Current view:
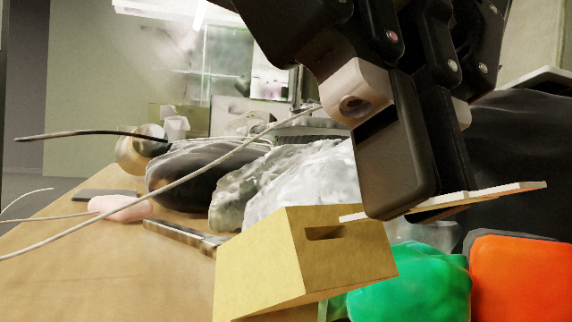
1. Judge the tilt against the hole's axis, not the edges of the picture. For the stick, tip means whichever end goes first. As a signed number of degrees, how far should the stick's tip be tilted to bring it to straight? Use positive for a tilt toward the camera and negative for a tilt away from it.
+5°

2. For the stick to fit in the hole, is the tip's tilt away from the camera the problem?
Yes

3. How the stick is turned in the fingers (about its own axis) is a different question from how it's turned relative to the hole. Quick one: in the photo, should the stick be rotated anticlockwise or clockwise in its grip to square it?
It should be rotated clockwise in its grip.

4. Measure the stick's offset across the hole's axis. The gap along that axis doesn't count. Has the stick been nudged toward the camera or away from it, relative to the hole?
Away from it

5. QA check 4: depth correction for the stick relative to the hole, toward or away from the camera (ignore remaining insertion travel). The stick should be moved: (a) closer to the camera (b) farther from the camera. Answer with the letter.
a

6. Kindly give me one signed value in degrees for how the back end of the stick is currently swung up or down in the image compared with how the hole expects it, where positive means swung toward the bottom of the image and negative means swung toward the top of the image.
+10°
